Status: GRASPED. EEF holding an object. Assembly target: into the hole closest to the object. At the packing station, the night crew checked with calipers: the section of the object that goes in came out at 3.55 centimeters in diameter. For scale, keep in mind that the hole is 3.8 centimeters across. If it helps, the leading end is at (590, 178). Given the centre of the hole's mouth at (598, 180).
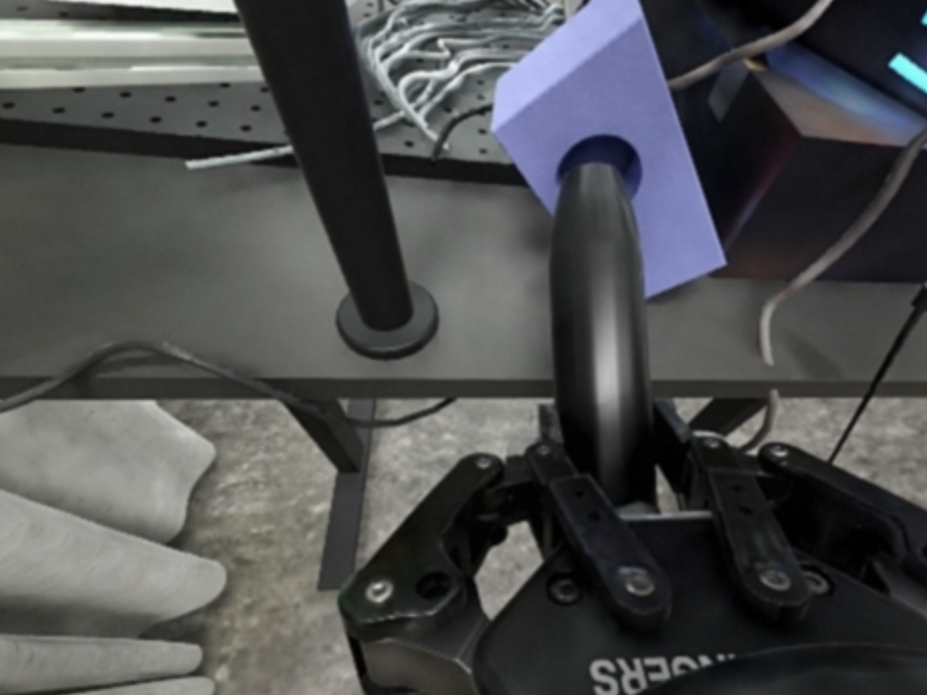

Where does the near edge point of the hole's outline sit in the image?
(592, 135)
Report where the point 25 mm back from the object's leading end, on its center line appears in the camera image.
(593, 236)
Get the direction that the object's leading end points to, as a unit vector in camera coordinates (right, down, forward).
[-0.04, -1.00, 0.06]
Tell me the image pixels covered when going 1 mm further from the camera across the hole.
2.2
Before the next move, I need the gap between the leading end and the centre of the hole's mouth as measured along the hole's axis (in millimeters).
8
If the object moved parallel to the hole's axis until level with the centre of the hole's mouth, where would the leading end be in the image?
(589, 168)
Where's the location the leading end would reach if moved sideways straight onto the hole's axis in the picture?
(599, 190)
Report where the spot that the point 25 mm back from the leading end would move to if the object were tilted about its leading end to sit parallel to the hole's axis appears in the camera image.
(594, 215)
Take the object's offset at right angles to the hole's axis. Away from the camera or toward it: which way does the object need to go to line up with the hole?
away
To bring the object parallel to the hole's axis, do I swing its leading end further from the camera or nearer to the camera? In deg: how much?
27.6 deg further
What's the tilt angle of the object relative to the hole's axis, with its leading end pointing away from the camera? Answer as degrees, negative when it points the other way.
-27.6
